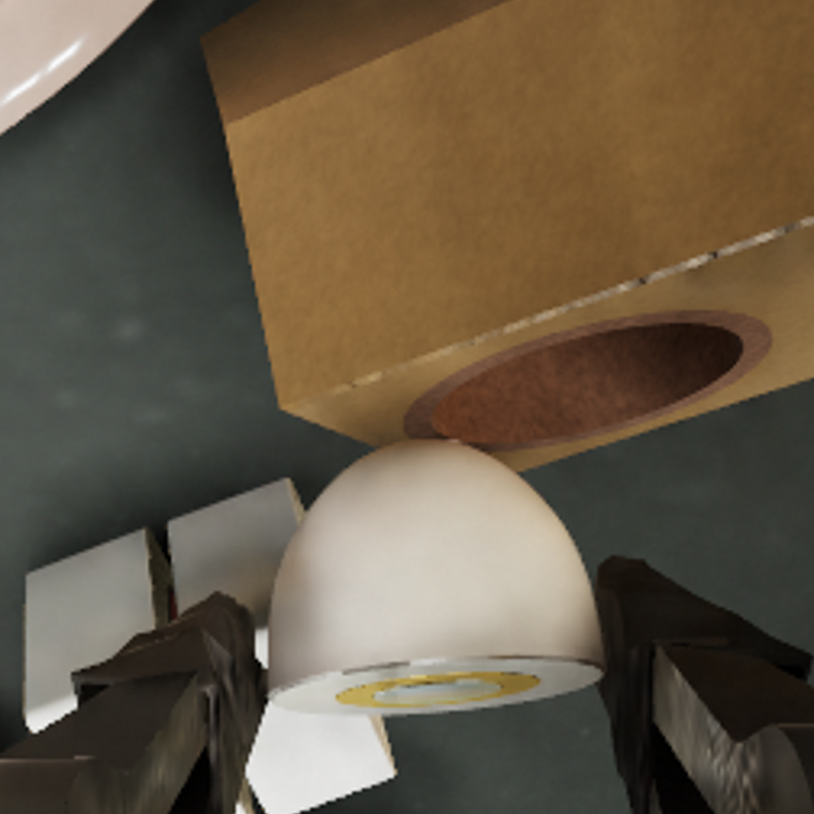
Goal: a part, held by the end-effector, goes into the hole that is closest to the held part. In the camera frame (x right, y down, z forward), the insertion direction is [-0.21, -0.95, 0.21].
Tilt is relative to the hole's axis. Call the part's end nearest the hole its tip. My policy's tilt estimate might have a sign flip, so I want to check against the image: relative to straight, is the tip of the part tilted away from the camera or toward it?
The tip is tilted away from the camera.
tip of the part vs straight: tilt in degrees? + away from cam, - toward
+2°
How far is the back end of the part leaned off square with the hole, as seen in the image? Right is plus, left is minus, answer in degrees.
-7°
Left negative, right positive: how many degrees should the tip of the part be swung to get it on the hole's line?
-7°
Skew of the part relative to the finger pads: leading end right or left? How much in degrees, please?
3° left
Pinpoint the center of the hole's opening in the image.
(586, 388)
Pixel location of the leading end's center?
(417, 445)
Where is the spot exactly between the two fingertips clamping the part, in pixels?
(429, 615)
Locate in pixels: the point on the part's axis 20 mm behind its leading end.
(431, 608)
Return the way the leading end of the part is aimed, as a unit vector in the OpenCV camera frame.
[-0.08, -0.97, 0.23]
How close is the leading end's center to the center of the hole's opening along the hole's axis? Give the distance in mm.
2.7 mm
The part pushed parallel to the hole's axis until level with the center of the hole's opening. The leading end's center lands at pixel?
(413, 424)
